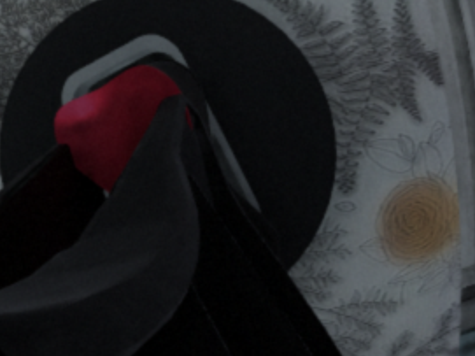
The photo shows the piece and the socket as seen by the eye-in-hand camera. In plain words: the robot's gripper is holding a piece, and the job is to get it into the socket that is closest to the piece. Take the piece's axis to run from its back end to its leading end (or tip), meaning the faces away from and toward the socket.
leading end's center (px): (177, 190)
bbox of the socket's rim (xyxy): [61, 37, 261, 275]
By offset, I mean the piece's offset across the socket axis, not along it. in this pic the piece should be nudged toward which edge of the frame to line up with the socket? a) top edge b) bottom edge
a
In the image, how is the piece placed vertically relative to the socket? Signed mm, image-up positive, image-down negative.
-4.8 mm
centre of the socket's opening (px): (160, 161)
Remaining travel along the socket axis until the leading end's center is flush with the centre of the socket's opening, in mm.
Unclear from nearly end-on: roughly 21 to 40 mm. A side view would settle it.
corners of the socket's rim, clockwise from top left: (61, 93), (164, 37), (261, 227), (154, 275)
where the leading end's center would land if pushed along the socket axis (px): (185, 174)
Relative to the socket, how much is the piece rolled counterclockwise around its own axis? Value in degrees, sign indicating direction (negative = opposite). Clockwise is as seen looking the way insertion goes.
0.2
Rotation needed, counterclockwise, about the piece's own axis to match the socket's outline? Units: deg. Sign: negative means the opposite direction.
-0.2
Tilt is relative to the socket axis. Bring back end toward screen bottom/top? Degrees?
Toward screen top, 5.0°
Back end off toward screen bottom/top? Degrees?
Toward screen bottom, 5.0°
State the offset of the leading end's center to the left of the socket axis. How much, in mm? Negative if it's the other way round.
-9.3
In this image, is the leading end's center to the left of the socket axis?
no
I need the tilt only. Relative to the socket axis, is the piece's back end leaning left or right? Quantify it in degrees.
left, 2.6°
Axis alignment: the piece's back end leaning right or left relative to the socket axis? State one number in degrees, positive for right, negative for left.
-2.6
